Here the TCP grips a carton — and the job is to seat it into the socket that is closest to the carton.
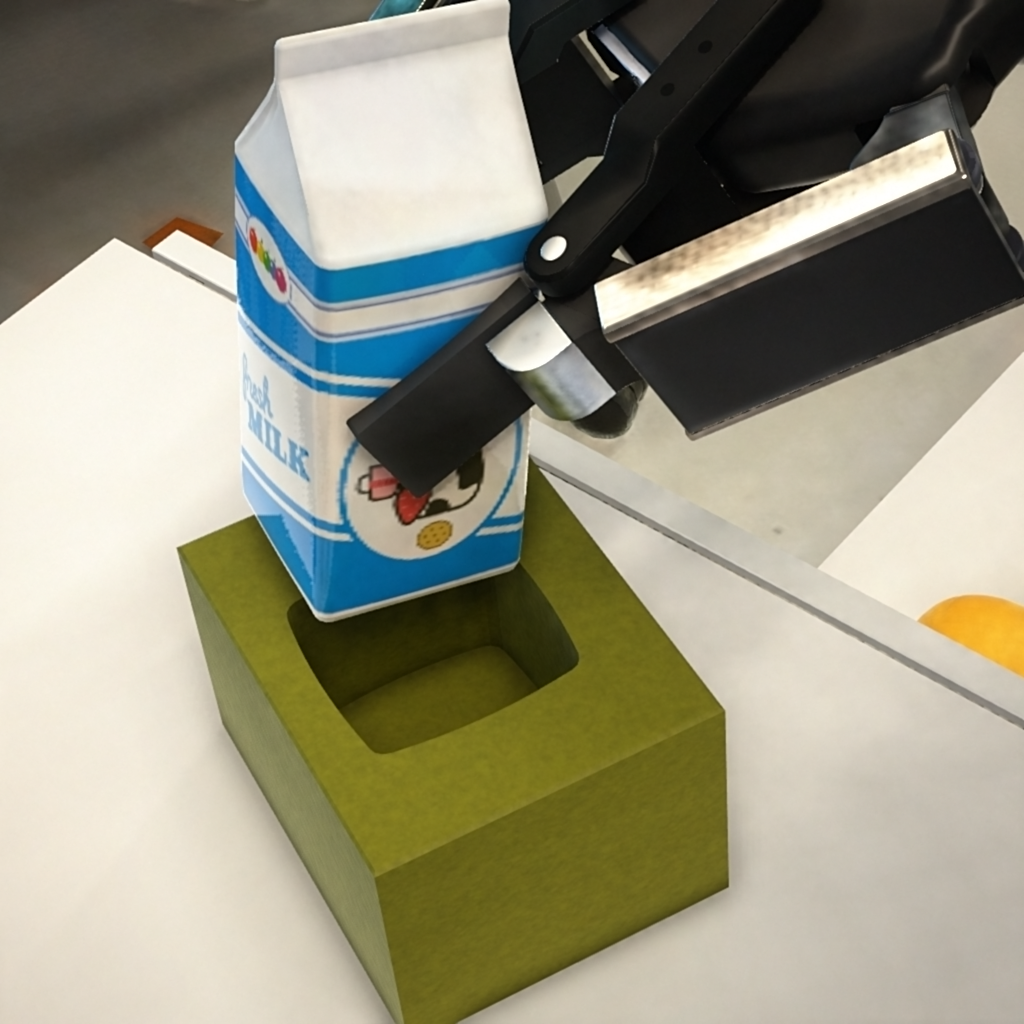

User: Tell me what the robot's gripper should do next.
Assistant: Swing the carton's rear end 8.4° left and 4.5° toward the camera, pivoting on its lower end. Shift the carton 6.1 mm right and 22.0 mm toward the camera. Then slide it straight in.

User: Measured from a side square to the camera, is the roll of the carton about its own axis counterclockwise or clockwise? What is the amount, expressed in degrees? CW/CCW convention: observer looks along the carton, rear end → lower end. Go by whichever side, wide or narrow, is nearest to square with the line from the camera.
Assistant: 25.0° counterclockwise
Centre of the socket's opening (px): [431, 635]
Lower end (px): [379, 533]
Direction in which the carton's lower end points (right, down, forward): [-0.06, 0.75, 0.66]
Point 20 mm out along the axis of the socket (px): [419, 560]
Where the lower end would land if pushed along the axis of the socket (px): [382, 550]
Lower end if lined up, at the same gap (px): [428, 618]
